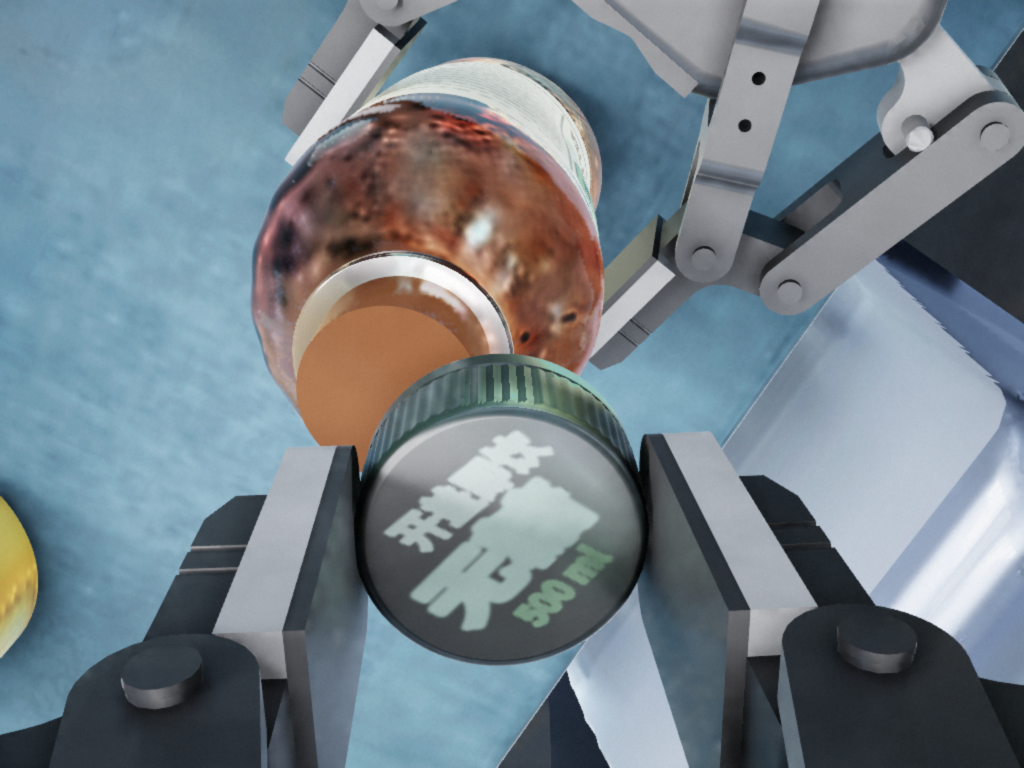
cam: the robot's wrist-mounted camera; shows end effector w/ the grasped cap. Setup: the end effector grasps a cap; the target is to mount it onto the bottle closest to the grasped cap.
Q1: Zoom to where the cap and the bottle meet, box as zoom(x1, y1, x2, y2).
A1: zoom(200, 100, 810, 710)
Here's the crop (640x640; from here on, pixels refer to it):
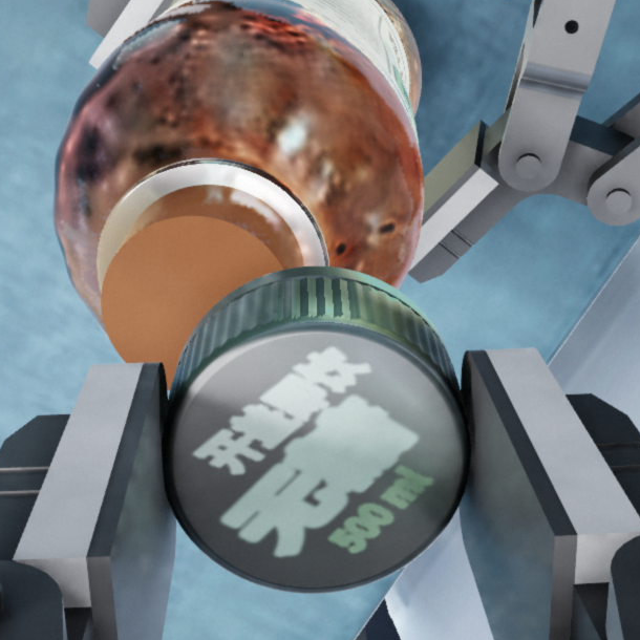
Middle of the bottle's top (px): (197, 308)
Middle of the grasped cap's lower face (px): (314, 398)
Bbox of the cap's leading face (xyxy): [173, 264, 453, 520]
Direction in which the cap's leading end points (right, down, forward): [-0.05, -0.34, 0.94]
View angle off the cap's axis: 25°
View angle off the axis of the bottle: 23°
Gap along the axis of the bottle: 24 mm
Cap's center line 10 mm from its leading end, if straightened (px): (312, 441)
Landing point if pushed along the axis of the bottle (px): (318, 316)

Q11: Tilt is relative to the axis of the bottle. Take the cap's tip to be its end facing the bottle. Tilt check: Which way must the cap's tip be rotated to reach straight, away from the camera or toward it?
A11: The tip must be rotated 2° toward the camera.

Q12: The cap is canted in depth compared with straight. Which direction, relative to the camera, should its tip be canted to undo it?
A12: Toward the camera

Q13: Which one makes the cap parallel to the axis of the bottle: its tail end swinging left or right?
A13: Left

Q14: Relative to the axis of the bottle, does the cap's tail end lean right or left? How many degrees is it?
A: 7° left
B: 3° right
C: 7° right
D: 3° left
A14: B
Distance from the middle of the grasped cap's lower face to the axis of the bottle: 16 mm
